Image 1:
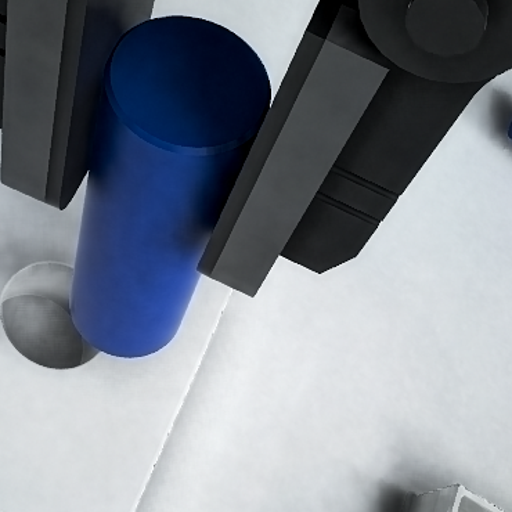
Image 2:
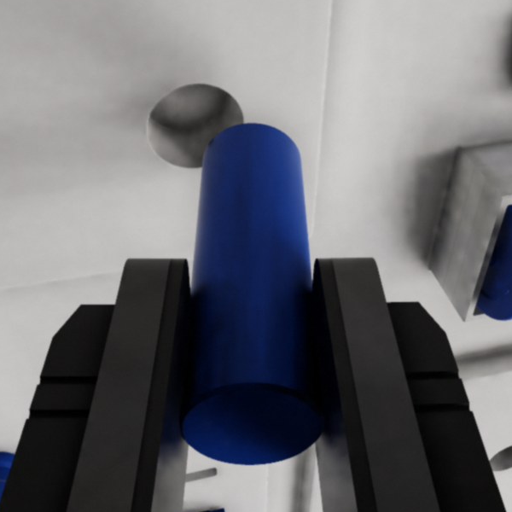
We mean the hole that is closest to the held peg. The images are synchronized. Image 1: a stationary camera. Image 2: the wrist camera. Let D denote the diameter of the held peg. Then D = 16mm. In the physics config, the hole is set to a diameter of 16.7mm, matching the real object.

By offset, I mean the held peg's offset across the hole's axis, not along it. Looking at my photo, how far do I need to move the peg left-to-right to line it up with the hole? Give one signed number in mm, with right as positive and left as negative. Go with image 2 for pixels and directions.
-6.8 mm
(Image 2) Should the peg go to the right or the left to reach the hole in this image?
The left
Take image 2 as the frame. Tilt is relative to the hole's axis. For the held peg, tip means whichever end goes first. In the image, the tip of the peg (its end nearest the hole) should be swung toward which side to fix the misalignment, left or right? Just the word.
left
